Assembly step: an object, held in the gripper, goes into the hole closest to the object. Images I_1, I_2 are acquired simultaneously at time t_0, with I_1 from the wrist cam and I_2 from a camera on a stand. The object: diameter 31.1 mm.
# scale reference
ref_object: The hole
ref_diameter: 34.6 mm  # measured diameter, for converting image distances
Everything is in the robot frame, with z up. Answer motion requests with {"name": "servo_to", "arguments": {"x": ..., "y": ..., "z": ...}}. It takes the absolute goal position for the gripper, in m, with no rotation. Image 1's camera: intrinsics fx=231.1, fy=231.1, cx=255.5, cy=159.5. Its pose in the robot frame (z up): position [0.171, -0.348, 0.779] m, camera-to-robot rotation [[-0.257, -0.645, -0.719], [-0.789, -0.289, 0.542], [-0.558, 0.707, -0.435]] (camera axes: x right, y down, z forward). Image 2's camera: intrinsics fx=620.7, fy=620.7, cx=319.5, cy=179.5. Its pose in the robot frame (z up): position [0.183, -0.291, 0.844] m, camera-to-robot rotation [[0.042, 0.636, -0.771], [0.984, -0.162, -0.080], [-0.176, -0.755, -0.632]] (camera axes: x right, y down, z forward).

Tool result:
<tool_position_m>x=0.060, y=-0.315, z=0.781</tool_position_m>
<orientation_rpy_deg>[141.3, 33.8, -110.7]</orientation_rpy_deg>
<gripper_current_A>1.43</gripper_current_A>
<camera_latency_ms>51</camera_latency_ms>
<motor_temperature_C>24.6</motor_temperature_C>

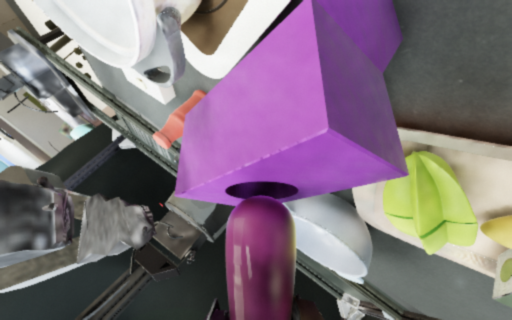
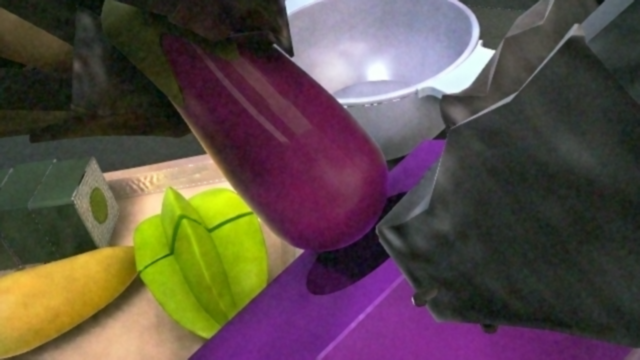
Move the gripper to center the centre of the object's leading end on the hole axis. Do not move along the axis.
{"name": "servo_to", "arguments": {"x": 0.062, "y": -0.316, "z": 0.781}}
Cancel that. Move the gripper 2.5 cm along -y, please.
{"name": "servo_to", "arguments": {"x": 0.060, "y": -0.340, "z": 0.781}}
